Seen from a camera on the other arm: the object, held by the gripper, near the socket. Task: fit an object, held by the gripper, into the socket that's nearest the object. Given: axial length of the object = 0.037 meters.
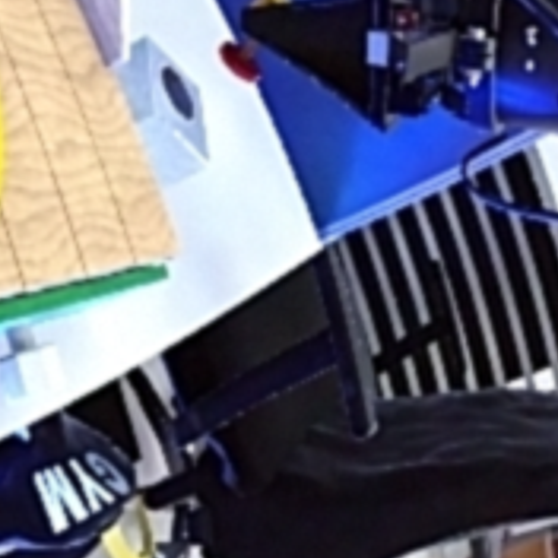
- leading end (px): [237, 64]
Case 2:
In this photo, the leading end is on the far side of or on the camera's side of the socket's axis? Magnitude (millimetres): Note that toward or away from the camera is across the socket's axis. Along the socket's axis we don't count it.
Can't tell exactly from this view: probably between 12 mm to the camera's side and 6 mm to the far side. A closer look or another angle would help.
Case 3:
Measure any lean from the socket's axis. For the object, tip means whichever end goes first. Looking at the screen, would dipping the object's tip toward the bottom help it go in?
No
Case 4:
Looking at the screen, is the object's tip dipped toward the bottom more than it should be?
Yes
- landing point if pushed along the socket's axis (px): [177, 98]
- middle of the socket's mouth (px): [178, 93]
